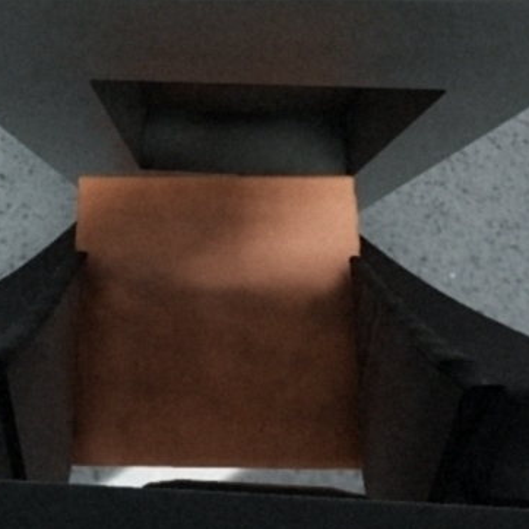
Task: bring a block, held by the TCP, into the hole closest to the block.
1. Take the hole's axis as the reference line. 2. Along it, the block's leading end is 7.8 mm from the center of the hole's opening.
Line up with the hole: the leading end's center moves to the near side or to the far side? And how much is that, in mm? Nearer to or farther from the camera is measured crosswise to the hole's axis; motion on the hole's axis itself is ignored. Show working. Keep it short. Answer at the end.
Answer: Leading end at (208, 190), hole at (248, 141)
Gap along the axis ≈ 7.8 mm
Pushed straight in, it lands at (209, 164)
Its miss has a component of 24.2 px to the far side
Scale that way ≈ 1.13 px/mm
Offset = 24.2 / 1.13 = 21.4 mm
Answer: 21.4 mm to the near side
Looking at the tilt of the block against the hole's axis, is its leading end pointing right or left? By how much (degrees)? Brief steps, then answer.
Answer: Leading end at (208, 190)
50 mm back along its center line: (211, 378)
If it were straight, that would be at (197, 382)
The difference has a component of 12.3 px right
At about 3.87 px/mm, that's 12.3 / 3.87 = 3.2 mm
Its tail end leans asin(3.2 / 50) = 4° that way, so its leading end points left
Answer: 4° left
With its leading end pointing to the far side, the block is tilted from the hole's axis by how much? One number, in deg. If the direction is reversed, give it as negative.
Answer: -7
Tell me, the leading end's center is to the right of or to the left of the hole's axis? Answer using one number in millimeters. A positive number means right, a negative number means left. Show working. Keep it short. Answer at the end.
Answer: Leading end at (208, 190), hole at (248, 141)
Gap along the axis ≈ 7.8 mm
Pushed straight in, it lands at (209, 164)
Its miss has a component of 37.6 px left
Scale that way ≈ 3.69 px/mm
Offset = 37.6 / 3.69 = 10.2 mm
Answer: -10.2
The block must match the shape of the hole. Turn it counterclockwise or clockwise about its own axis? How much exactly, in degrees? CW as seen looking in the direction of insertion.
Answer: 4° counterclockwise
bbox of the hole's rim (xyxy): [87, 79, 449, 180]
